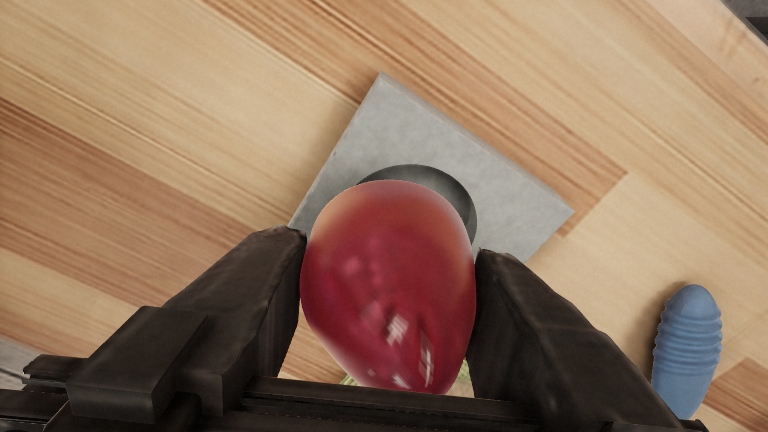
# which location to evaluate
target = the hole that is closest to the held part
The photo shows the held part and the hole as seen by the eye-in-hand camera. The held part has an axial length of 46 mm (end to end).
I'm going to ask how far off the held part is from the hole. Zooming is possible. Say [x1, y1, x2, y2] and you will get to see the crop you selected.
[240, 32, 640, 432]
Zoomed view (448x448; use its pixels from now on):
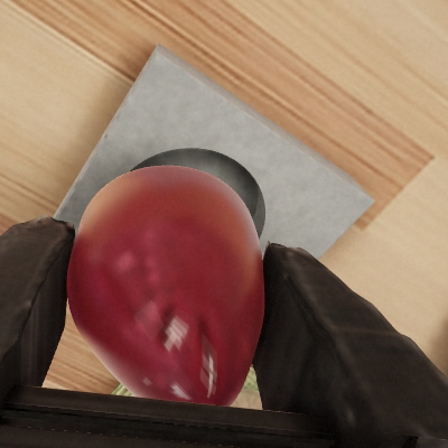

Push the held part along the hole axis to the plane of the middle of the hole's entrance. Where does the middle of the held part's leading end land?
[166, 212]

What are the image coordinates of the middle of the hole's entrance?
[186, 221]

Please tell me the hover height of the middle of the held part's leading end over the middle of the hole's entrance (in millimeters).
16.8 mm

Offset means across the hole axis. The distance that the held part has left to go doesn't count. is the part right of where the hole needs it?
no

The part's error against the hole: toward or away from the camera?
Toward

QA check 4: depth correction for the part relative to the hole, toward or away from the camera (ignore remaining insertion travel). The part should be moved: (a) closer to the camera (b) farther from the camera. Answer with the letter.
b

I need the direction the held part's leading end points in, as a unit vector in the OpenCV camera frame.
[0.02, -0.45, 0.89]

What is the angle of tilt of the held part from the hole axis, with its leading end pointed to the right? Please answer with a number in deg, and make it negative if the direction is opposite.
1

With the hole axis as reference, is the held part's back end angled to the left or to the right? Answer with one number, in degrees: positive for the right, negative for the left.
-1

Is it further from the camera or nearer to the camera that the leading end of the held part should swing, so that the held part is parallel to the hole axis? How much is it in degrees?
0°

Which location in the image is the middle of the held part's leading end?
[166, 244]

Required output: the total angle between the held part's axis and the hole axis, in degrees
1°
